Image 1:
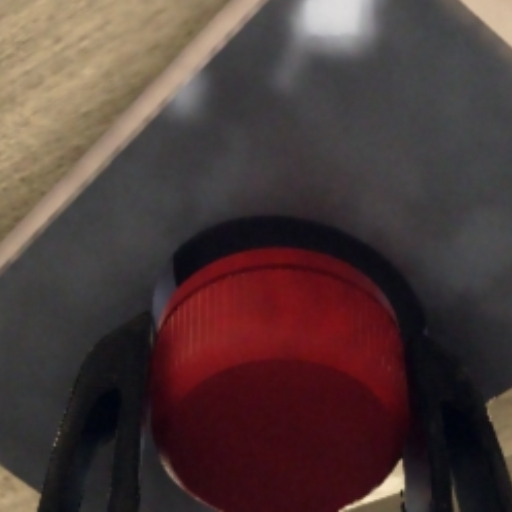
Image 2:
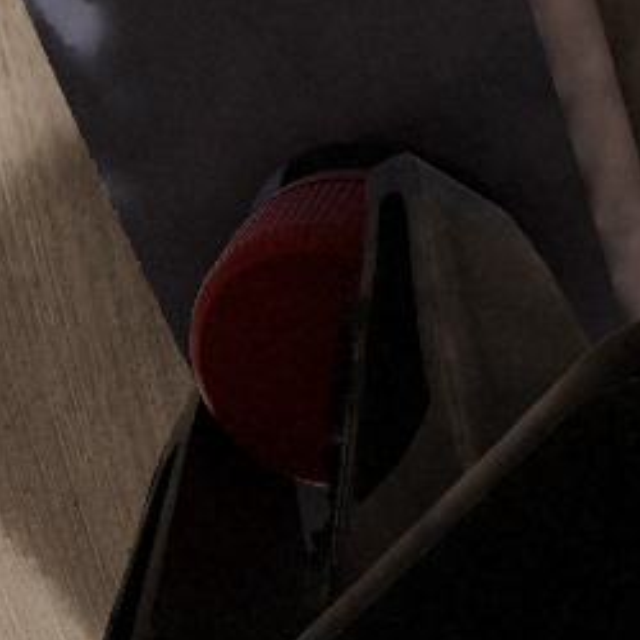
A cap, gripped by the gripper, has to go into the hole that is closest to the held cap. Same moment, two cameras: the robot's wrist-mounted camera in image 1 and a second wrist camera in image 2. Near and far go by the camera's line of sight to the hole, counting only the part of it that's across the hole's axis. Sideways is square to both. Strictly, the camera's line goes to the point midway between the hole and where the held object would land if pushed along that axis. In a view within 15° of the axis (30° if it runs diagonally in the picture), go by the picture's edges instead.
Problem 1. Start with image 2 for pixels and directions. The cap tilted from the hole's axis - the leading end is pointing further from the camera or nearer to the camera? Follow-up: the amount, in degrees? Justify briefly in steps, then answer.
Leading end at [363, 300]
10 mm back along its center line: [340, 341]
If it were straight, that would be at [330, 353]
The difference has a component of 14.2 px nearer to the camera
At about 7.09 px/mm, that's 14.2 / 7.09 = 2.0 mm
Its tail end leans asin(2.0 / 10) = 12° that way, so its leading end points further from the camera
Final answer: 12° further

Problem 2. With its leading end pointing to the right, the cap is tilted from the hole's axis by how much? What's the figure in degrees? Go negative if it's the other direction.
-1

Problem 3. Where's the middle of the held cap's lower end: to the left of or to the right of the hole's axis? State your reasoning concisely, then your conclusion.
Leading end at [363, 300], hole at [392, 283]
Gap along the axis ≈ 5.0 mm
Pushed straight in, it lands at [377, 276]
Its miss has a component of 16.1 px to the left
Scale that way ≈ 8.86 px/mm
Offset = 16.1 / 8.86 = 1.8 mm
Final answer: Left

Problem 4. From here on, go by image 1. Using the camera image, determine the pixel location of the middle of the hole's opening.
[287, 330]

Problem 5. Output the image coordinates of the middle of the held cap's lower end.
[278, 344]

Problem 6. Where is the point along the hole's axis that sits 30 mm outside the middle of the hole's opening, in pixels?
[238, 507]

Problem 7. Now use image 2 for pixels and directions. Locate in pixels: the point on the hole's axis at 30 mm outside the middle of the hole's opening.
[292, 452]

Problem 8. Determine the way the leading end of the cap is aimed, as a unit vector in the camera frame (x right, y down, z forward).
[0.18, -0.38, 0.91]

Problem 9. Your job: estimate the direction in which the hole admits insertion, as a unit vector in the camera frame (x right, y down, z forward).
[0.29, -0.51, 0.81]

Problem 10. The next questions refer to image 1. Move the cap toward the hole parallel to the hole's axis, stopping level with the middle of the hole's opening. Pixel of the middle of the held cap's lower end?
[285, 319]
